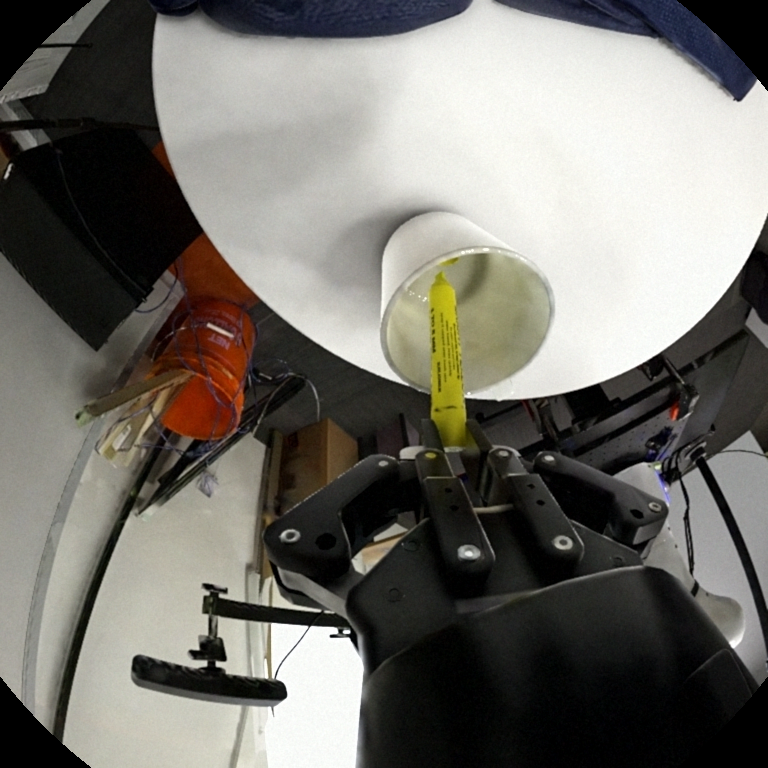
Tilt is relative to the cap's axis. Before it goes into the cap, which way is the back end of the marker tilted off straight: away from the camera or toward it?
The back end is tilted 14.4° toward the camera.
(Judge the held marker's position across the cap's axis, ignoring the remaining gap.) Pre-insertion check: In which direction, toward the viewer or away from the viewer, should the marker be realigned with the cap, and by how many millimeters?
Toward the viewer, 4.0 mm
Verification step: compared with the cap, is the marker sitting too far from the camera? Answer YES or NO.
YES
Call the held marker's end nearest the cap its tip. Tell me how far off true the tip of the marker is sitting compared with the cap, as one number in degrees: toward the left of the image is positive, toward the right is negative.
-3.6°
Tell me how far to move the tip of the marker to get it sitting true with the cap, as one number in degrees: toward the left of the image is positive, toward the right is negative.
3.6°
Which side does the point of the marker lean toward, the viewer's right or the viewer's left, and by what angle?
The viewer's right, 3.6°
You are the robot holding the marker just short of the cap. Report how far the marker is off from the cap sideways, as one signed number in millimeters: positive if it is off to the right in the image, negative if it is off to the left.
-5.3 mm
